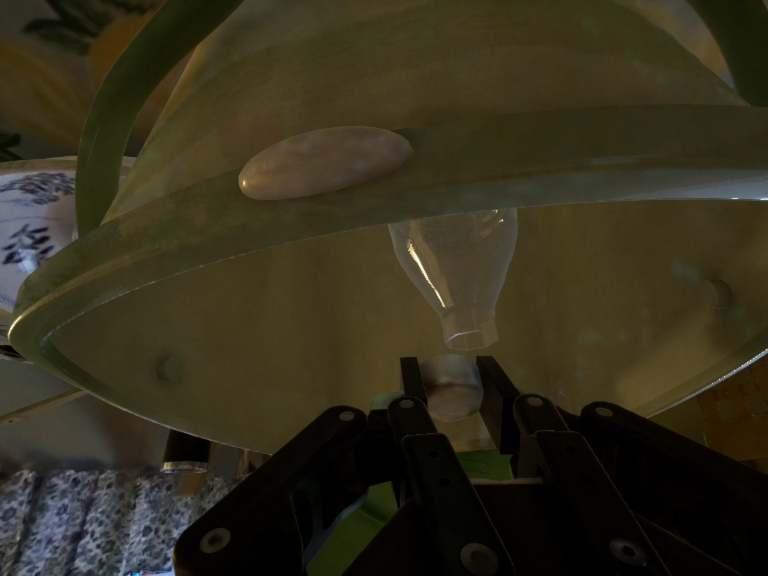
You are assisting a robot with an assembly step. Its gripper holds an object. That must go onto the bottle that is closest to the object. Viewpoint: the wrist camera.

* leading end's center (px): [445, 374]
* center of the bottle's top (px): [471, 341]
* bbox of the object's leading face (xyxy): [412, 352, 479, 394]
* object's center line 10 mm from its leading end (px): [448, 394]
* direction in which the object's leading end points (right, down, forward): [-0.02, -0.64, 0.77]
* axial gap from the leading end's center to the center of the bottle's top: 12.1 mm
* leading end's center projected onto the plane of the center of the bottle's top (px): [442, 347]
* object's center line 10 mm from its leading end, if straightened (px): [448, 398]
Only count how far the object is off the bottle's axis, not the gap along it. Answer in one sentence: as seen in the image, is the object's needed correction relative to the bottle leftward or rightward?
Its needed correction is rightward.
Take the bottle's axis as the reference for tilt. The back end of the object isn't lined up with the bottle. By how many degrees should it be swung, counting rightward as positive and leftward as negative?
-2.8°
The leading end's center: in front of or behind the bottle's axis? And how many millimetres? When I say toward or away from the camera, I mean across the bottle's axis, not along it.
4.2 mm behind
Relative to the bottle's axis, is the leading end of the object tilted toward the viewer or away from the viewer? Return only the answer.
away
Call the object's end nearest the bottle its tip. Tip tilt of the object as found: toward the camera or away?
As found, the tip is tilted 20.8° away from the camera.
